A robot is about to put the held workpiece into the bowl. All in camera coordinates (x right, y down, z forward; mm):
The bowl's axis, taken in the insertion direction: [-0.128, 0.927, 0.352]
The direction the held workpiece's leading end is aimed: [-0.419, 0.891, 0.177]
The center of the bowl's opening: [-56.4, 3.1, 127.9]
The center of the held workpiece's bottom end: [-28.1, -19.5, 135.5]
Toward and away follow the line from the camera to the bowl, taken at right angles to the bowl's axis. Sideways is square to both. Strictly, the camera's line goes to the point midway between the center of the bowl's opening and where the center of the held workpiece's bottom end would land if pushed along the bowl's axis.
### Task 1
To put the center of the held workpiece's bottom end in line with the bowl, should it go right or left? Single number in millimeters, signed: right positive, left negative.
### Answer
-28.9
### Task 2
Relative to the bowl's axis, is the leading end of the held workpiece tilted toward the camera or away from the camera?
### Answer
Toward
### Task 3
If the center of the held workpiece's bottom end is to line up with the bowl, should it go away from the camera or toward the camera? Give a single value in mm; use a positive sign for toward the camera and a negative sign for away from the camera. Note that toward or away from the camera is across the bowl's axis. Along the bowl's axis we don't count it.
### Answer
+7.3
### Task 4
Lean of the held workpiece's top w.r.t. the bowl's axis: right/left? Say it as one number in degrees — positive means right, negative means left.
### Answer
+19
